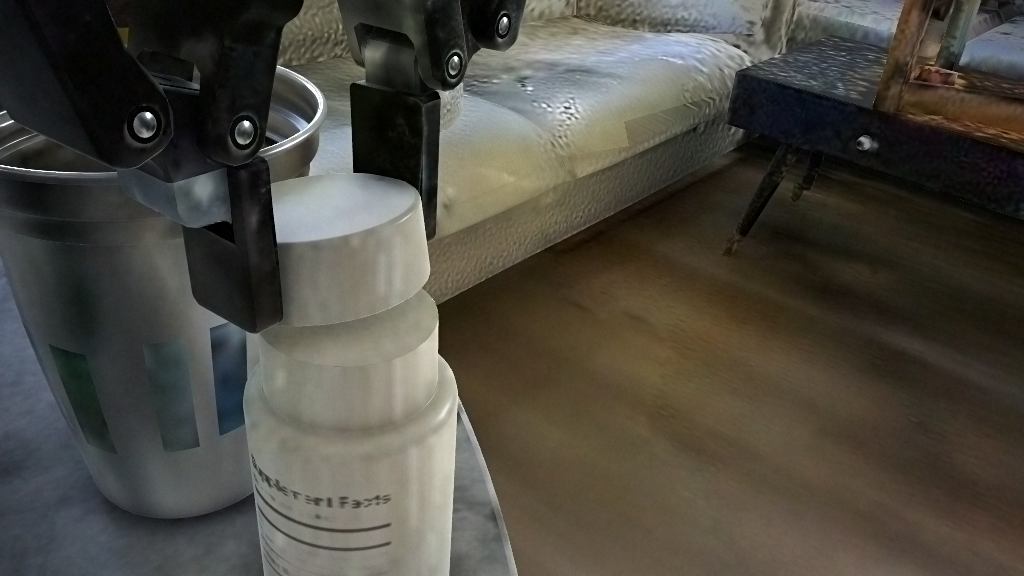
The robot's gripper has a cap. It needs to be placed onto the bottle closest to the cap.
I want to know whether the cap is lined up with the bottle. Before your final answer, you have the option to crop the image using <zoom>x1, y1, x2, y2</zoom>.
<zoom>70, 170, 450, 550</zoom>
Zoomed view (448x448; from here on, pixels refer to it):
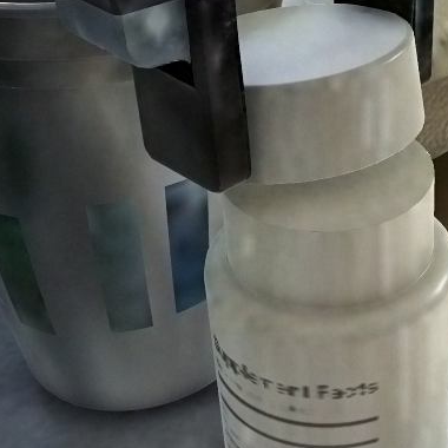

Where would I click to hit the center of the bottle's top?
[328, 168]

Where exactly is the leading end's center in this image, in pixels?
[307, 130]

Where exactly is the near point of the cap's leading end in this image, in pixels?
[305, 184]

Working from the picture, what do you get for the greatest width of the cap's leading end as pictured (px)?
241 px

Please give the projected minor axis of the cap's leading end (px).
94 px

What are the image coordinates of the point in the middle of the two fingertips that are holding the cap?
[300, 127]

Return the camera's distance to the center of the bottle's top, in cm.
19.9 cm

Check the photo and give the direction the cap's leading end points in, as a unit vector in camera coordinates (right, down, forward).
[0.07, 0.90, 0.43]

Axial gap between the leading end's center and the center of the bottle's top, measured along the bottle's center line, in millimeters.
6 mm

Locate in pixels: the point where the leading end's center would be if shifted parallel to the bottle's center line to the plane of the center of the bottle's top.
[308, 157]

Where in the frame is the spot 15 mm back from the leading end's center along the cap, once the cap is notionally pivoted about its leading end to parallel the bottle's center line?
[304, 61]

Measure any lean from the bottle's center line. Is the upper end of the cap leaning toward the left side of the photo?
Yes

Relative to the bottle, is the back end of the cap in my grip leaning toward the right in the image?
No

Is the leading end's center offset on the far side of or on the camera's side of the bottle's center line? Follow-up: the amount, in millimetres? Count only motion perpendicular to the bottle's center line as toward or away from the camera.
far side, 4 mm

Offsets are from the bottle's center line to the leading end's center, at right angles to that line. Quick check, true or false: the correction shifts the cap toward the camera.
True

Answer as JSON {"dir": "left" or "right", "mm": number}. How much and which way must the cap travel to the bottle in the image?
{"dir": "right", "mm": 4}

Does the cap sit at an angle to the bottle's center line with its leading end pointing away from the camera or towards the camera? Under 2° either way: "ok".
towards

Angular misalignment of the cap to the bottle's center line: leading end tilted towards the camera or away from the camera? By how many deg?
towards, 7°

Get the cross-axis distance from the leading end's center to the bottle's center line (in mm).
6 mm

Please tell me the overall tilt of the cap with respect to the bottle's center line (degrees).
10°
